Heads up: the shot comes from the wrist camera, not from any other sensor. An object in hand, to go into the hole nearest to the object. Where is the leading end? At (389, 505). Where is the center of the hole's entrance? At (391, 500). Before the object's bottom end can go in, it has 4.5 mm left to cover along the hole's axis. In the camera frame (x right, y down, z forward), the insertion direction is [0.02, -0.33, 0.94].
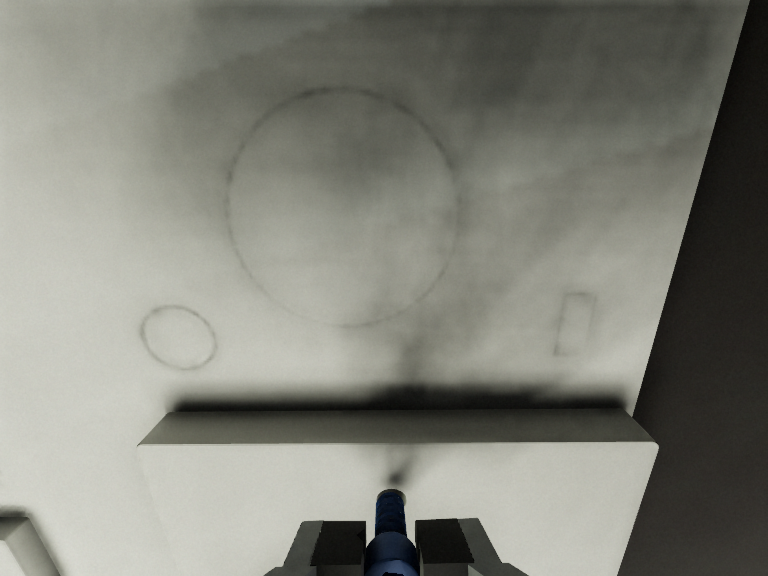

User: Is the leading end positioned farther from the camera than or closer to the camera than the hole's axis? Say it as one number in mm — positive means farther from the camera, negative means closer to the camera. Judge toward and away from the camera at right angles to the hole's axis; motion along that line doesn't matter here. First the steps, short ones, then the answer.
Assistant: Leading end at (389, 505), hole at (391, 500)
Gap along the axis ≈ 4.5 mm
Pushed straight in, it lands at (389, 491)
Its miss has a component of 9.7 px closer to the camera
Scale that way ≈ 2.4 px/mm
Offset = 9.7 / 2.4 = 4.0 mm
=> -4.0

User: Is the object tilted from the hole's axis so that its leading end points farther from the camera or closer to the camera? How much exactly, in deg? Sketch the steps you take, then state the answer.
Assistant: If it were straight, the object would be seen about 53° from end-on
It's seen about 31° from end-on
Its back end leans 53 - 31 = 22° closer to the camera, so its leading end points farther from the camera
=> Farther, 22°

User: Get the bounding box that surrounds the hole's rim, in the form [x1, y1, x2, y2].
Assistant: [376, 489, 406, 511]

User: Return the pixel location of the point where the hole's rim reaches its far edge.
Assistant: (391, 511)

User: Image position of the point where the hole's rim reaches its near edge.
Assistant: (391, 489)

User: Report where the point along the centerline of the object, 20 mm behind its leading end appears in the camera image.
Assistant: (390, 559)

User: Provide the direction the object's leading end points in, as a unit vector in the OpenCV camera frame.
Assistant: [0.01, 0.06, 1.00]
